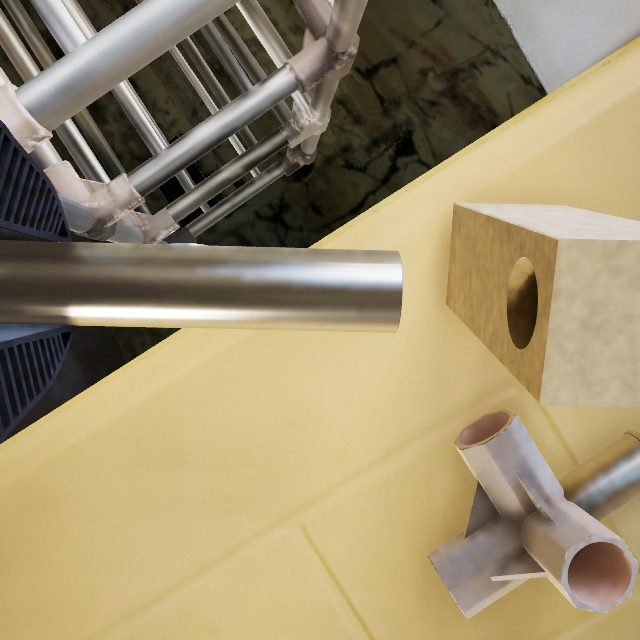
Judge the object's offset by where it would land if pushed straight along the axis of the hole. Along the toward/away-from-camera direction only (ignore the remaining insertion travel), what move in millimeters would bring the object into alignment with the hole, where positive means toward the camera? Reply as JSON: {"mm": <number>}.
{"mm": -2.0}
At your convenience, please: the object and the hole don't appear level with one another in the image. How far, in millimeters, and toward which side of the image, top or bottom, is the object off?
Toward the top, 2.3 mm
